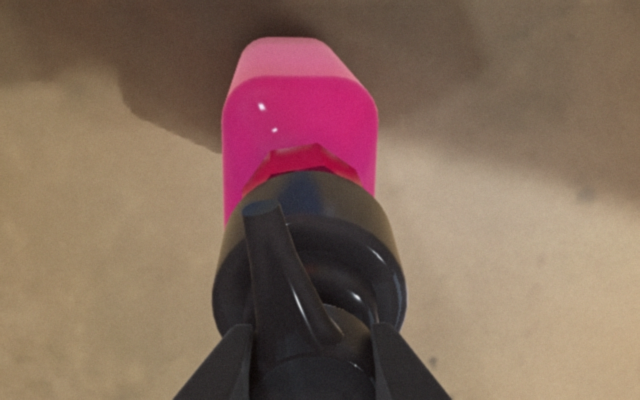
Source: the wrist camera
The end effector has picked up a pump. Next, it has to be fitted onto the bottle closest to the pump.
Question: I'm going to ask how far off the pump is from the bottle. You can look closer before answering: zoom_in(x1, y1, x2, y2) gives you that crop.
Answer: zoom_in(130, 20, 510, 400)
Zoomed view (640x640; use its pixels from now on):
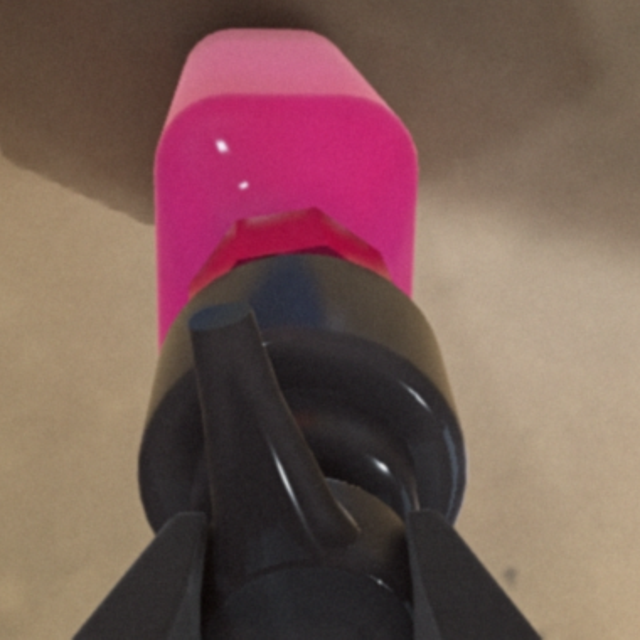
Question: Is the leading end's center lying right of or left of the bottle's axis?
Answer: Left
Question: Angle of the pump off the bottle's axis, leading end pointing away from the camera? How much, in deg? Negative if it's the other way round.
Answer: -4
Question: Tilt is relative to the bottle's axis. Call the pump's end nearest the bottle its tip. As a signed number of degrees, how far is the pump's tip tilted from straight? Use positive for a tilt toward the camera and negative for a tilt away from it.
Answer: +4°
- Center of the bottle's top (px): [299, 352]
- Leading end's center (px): [300, 388]
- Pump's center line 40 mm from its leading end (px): [307, 589]
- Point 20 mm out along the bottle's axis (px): [309, 414]
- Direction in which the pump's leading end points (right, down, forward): [-0.03, -0.40, 0.92]
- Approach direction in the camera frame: [-0.07, -0.32, 0.94]
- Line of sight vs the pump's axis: 27°
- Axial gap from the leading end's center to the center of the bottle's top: 11.3 mm
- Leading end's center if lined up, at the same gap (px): [305, 385]
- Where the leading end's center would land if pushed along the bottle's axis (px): [295, 355]
